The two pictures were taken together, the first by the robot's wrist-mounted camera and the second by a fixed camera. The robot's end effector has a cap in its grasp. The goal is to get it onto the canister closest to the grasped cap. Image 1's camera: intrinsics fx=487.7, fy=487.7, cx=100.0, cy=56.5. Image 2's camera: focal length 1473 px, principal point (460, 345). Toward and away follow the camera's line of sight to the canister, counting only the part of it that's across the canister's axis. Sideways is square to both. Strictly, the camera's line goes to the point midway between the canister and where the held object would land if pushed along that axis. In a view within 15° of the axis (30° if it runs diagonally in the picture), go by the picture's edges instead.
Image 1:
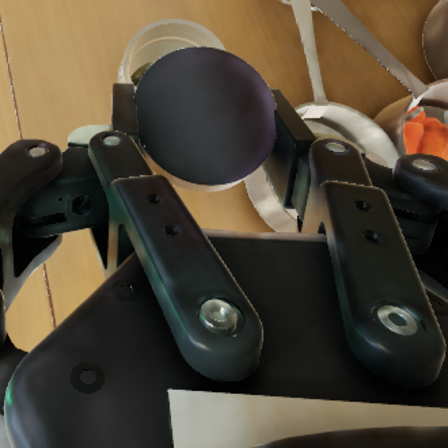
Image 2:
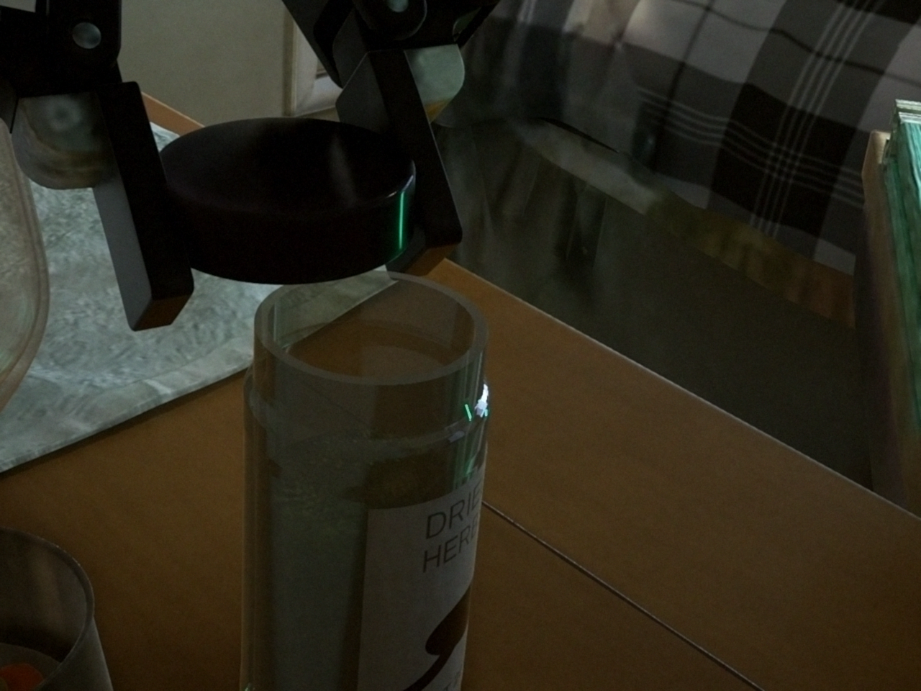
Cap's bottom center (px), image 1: (198, 122)
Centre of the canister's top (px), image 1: (176, 64)
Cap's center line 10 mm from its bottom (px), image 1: (204, 112)
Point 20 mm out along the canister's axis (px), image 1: (182, 38)
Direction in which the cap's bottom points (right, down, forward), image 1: [0.01, 0.42, 0.91]
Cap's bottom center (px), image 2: (285, 227)
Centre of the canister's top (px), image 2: (372, 323)
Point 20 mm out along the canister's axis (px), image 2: (378, 212)
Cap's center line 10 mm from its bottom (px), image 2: (285, 173)
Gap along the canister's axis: 7.3 mm
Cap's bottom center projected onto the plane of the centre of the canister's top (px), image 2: (284, 265)
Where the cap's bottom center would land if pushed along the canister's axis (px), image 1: (195, 129)
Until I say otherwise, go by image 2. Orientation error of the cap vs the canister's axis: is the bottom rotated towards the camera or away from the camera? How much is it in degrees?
Towards, 1°
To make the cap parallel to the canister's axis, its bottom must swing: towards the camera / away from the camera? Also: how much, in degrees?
Away, 1°
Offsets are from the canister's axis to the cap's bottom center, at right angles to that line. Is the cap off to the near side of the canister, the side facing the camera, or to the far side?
far
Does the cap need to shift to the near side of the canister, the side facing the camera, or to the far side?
near
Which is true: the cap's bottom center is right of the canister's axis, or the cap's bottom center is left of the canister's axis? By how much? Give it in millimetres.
Left, 15.1 mm
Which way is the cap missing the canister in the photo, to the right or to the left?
It's missing it to the left.
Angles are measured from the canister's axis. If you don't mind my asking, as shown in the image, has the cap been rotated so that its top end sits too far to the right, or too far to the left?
Its top end sits 2° too far to the left.
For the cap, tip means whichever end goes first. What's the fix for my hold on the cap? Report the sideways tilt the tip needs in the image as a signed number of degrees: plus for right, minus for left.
-2°
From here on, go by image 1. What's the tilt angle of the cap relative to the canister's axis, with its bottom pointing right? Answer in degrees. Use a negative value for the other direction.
-2
